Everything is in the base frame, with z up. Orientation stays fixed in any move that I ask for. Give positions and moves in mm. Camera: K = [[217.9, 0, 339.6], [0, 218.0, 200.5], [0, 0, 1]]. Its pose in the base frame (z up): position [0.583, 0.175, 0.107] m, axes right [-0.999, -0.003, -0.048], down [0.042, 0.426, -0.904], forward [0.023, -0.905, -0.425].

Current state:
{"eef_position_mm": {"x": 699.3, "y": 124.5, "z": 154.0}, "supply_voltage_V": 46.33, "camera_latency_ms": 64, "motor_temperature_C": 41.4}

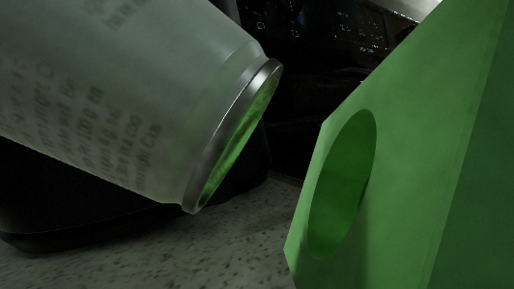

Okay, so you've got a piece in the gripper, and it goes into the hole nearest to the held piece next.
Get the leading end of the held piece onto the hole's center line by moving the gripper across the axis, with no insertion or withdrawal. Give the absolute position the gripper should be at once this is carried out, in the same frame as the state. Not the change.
{"x": 699.9, "y": 126.9, "z": 151.7}
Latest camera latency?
64 ms
